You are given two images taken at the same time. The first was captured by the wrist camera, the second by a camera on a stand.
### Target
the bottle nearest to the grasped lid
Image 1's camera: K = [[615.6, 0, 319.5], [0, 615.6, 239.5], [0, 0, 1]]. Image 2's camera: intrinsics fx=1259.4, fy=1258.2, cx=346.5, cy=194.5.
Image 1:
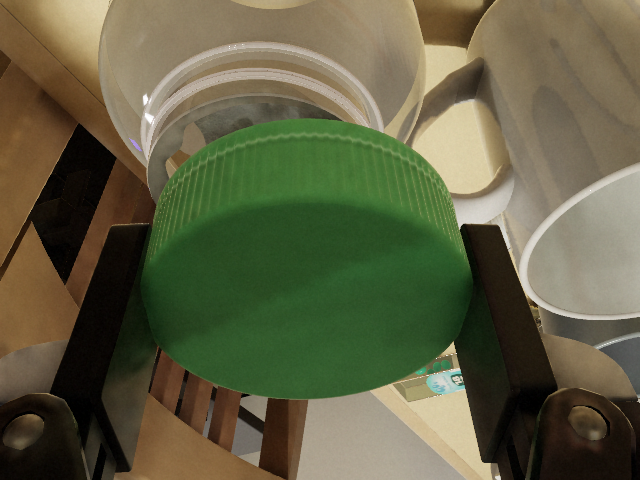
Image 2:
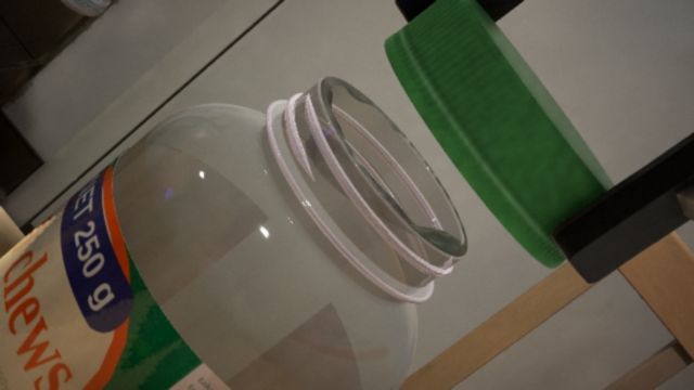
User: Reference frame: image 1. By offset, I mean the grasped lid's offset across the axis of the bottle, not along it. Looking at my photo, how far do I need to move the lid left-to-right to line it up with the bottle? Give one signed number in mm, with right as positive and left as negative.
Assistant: -8.6 mm

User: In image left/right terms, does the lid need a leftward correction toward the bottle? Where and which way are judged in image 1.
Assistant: Yes

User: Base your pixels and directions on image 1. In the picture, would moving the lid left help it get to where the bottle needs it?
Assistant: Yes

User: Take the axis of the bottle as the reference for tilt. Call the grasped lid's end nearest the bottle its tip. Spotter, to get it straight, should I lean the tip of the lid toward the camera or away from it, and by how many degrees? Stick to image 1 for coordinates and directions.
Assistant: Toward the camera, 4.5°
